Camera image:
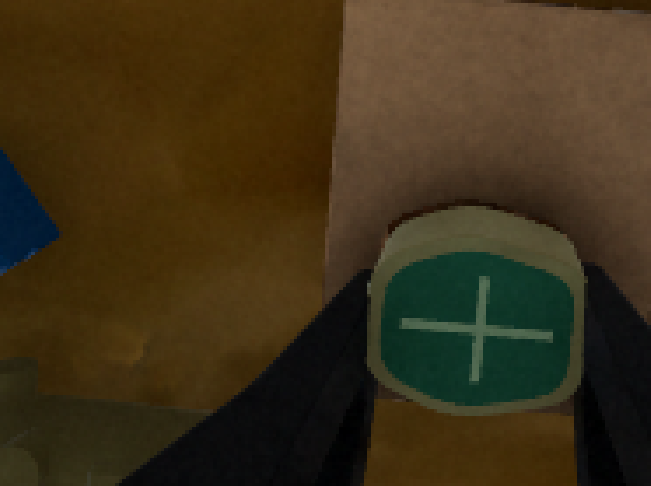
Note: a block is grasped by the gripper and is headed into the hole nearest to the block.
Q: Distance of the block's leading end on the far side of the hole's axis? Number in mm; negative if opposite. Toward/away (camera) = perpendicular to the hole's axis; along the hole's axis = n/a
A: -0.6

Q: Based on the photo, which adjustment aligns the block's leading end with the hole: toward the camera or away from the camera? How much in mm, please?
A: Away, 0.6 mm

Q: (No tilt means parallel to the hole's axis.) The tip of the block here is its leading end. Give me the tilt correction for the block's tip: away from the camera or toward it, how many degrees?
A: Toward the camera, 3°

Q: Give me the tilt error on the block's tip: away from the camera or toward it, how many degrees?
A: Away from the camera, 3°
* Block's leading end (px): [477, 286]
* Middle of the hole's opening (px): [474, 277]
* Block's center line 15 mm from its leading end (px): [476, 325]
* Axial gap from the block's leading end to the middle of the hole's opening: 4.8 mm
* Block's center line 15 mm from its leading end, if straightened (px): [477, 332]
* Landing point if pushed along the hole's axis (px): [478, 273]
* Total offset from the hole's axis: 0.9 mm
